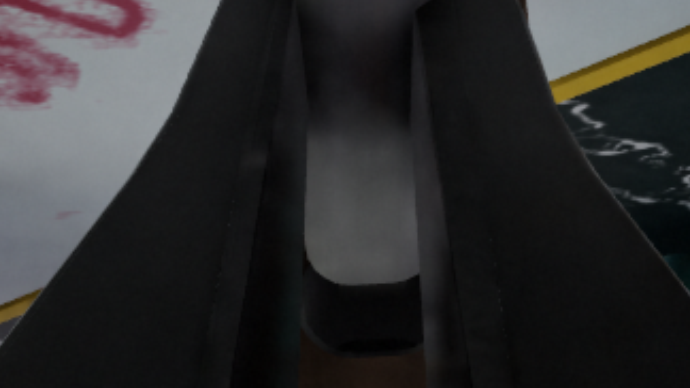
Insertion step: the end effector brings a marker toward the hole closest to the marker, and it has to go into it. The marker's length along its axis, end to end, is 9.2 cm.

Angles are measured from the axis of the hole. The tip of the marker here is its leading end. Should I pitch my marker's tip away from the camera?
Yes.

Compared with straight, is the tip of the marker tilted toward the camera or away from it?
The tip is tilted 12° toward the camera.

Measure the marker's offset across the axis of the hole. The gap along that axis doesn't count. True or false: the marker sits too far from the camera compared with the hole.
True

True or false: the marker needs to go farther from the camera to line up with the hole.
False
